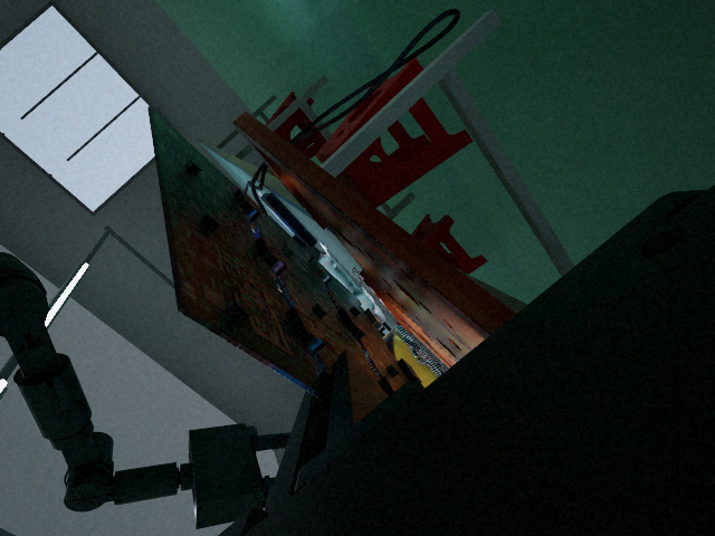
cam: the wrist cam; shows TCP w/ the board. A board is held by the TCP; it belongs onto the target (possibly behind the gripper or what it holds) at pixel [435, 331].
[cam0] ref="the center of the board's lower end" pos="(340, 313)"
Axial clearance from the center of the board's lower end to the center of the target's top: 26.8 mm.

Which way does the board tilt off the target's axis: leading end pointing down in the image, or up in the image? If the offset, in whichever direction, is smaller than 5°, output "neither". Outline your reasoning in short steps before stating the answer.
Leading end at (340, 313)
10 mm back along its center line: (324, 327)
If it were straight, that would be at (324, 328)
The difference has a component of 1.4 px up in the image
At about 2.17 px/mm, that's 1.4 / 2.17 = 0.6 mm
Its tail end leans asin(0.6 / 10) = 3° that way, so its leading end points down in the image
Answer: neither
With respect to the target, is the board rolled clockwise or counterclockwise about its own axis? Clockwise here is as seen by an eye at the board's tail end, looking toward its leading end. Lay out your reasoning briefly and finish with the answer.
Across its leading end, its midline runs from (203, 196) to (423, 384)
Matched to the target, that would run from (209, 213) to (413, 369)
So it's rolled about 8° counterclockwise
Answer: counterclockwise
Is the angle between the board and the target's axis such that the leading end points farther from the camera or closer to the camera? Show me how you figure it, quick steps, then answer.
If it were straight, the board would be seen about 91° from end-on
It's seen about 100° from end-on
Its tail end leans 100 - 91 = 9° farther from the camera, so its leading end points closer to the camera
Answer: closer
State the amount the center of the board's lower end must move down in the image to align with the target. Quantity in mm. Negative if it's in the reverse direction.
37.1
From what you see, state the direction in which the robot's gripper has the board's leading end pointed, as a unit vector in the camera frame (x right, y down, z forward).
[0.75, -0.66, -0.08]
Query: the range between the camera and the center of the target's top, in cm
23.6 cm
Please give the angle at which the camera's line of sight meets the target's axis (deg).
85°
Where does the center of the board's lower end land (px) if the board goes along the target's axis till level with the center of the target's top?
(382, 273)
